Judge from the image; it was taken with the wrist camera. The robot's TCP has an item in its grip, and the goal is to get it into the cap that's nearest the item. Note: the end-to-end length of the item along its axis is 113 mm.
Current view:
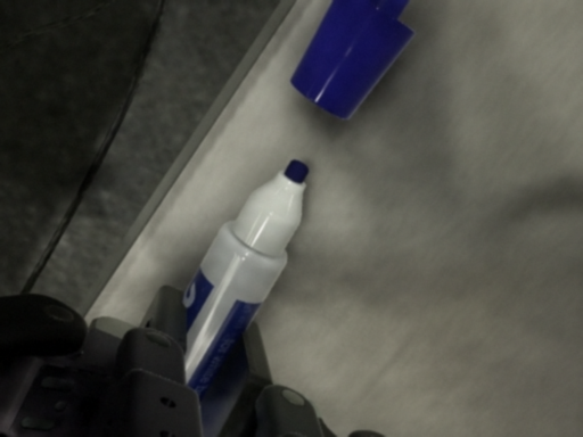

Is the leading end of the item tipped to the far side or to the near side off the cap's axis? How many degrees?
1° to the far side
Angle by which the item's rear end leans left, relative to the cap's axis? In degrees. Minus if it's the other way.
-3
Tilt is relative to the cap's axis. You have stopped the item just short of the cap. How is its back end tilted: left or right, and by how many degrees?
Right, 3°
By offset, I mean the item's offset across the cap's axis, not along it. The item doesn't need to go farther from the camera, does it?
Yes, it does.
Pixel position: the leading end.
[302, 161]
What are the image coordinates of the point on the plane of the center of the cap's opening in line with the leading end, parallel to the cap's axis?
[335, 112]
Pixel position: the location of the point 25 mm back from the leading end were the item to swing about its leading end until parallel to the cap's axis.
[244, 248]
